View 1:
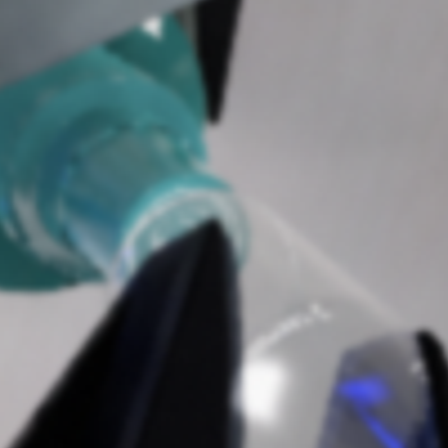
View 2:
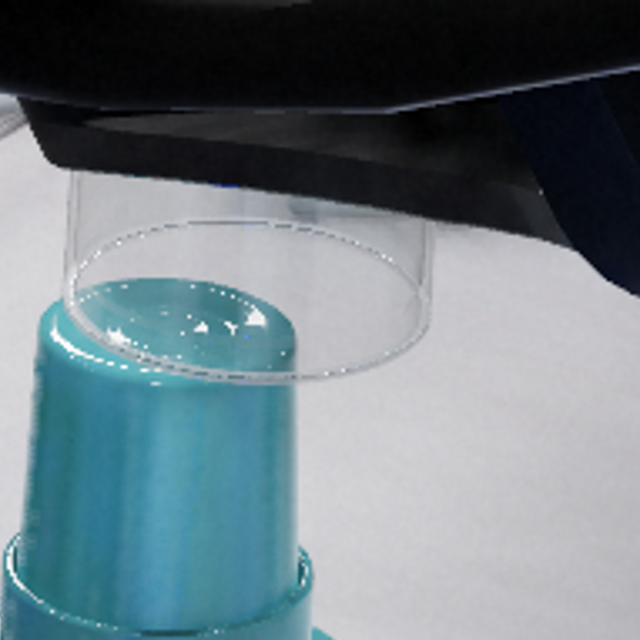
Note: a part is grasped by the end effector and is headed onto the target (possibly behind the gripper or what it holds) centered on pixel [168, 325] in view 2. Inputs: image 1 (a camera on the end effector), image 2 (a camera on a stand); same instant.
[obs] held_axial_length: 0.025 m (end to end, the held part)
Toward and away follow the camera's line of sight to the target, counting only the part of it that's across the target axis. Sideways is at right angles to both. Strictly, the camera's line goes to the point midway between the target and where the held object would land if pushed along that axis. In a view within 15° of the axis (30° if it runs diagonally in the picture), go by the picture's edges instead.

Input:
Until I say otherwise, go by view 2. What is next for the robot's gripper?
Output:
Move the part 4.3 mm to the left. Then push it straight on.
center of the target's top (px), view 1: [186, 246]
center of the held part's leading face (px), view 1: [203, 291]
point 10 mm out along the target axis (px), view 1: [228, 283]
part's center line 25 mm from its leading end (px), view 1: [322, 415]
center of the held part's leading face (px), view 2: [247, 301]
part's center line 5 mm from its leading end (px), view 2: [251, 220]
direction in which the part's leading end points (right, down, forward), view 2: [-0.09, 0.86, 0.50]
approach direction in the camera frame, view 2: [-0.08, 0.87, 0.48]
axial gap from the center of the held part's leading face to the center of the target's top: 1.6 mm
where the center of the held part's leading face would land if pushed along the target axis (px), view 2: [246, 327]
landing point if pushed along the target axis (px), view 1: [197, 285]
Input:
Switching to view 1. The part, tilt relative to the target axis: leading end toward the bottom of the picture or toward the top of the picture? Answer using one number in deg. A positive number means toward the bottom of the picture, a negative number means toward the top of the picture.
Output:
-1
